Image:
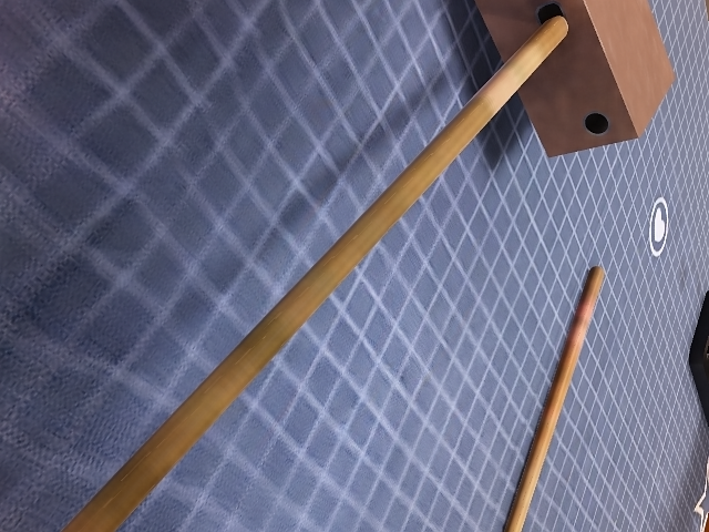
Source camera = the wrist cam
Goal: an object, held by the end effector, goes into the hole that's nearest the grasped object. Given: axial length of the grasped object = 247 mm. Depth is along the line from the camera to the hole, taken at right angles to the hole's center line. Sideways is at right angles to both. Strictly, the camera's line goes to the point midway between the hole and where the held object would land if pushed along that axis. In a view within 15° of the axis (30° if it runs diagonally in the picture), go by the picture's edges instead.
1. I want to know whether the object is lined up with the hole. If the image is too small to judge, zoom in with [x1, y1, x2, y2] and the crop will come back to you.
[490, 0, 610, 120]
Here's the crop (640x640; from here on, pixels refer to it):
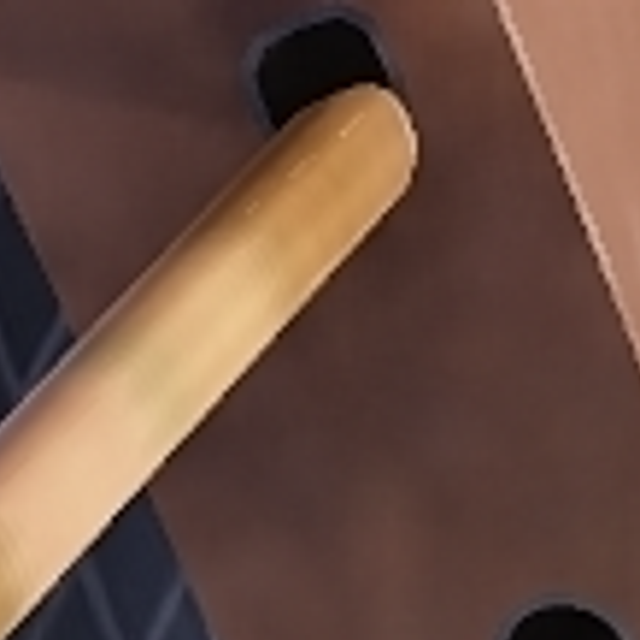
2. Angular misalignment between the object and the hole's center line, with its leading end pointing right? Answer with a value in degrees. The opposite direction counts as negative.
1
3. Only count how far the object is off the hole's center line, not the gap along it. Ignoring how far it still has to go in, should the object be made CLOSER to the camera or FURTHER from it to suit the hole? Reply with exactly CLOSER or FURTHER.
FURTHER
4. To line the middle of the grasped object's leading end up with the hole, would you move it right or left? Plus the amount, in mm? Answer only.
Left, 3.6 mm
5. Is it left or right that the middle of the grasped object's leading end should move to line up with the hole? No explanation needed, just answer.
Left
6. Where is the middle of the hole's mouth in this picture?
[325, 90]
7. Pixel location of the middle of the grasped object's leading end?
[370, 130]
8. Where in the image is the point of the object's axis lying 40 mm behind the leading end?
[77, 447]
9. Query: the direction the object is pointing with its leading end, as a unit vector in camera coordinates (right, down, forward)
[0.56, -0.62, 0.55]
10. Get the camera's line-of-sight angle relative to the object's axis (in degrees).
31°
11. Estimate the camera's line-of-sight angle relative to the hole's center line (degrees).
31°
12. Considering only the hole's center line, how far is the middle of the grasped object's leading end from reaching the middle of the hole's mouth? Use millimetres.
4.6 mm
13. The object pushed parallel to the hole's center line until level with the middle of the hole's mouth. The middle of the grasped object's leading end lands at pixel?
[399, 97]
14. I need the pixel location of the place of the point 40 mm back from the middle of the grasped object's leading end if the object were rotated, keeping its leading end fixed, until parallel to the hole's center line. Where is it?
[86, 451]
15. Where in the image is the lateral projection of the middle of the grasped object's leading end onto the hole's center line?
[295, 123]
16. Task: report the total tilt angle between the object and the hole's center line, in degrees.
1°
